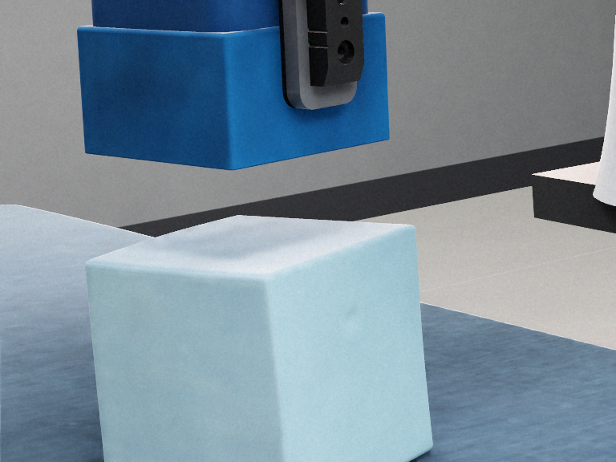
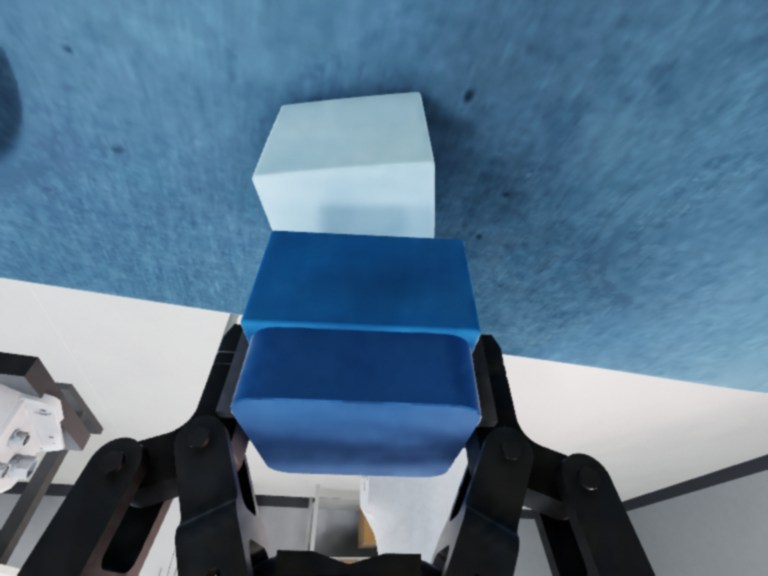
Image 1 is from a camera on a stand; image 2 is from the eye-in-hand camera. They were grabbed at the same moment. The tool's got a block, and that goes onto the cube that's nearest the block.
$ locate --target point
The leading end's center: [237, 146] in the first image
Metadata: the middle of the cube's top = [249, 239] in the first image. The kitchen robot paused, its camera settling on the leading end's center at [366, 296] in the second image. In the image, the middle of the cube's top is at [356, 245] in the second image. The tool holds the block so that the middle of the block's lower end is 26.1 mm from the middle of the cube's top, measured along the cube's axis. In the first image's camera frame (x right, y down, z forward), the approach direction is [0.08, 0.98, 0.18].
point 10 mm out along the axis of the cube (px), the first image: [246, 204]
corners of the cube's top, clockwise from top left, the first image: [82, 258], [235, 211], [413, 221], [265, 271]
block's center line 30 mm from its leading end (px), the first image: [231, 41]
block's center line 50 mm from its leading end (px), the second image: [358, 427]
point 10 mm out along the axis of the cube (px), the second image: [355, 261]
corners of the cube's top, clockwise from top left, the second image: [252, 180], [436, 164], [433, 293], [300, 302]
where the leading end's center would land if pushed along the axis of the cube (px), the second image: [367, 251]
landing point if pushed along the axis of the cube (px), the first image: [245, 236]
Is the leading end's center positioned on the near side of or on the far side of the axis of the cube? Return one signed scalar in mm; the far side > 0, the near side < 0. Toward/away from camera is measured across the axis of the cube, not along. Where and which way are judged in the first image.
6
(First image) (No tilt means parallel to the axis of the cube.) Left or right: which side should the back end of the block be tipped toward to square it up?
Left
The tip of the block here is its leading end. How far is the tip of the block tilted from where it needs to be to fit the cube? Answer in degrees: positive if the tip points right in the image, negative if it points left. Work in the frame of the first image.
-2°
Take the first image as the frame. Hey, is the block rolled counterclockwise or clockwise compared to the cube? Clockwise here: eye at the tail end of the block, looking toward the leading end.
clockwise
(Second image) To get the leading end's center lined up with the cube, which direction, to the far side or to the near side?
near side
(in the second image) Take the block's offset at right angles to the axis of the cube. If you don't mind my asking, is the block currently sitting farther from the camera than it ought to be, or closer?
farther
